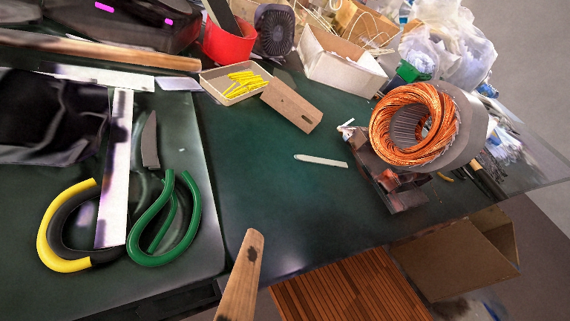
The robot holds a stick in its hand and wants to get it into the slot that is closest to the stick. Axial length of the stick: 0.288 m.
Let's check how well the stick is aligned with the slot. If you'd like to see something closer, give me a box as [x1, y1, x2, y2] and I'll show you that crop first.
[110, 31, 400, 321]
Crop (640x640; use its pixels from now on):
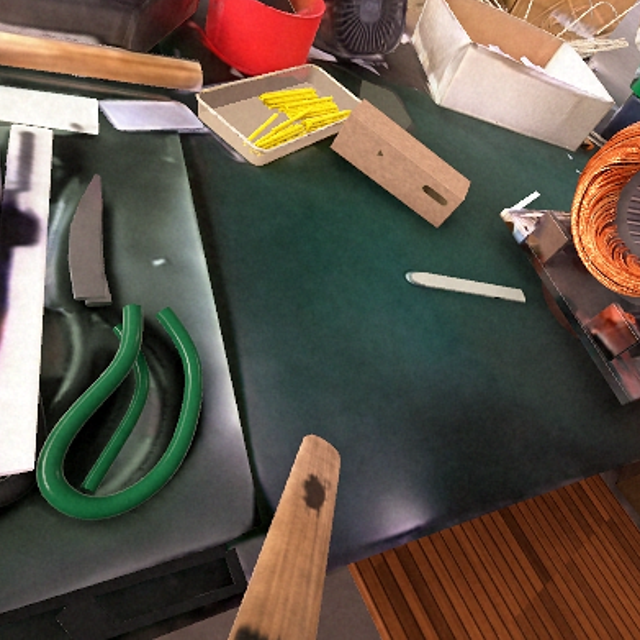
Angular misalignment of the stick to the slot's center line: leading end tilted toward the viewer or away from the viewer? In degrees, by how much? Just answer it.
28° away
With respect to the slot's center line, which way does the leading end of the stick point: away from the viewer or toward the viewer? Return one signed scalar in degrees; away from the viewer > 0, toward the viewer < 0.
28
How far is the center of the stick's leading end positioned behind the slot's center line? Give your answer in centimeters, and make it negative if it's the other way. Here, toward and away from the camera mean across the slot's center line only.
1.2
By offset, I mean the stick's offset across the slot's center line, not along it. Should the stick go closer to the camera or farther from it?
Closer
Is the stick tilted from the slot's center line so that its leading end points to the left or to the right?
Left
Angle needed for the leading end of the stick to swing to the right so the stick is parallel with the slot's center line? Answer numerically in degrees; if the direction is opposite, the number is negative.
6
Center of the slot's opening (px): (434, 195)
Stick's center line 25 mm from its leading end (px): (316, 473)
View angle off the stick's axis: 35°
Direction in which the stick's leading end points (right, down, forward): [0.03, -0.28, 0.96]
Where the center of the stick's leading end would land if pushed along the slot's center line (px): (433, 207)
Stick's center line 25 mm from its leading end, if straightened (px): (303, 486)
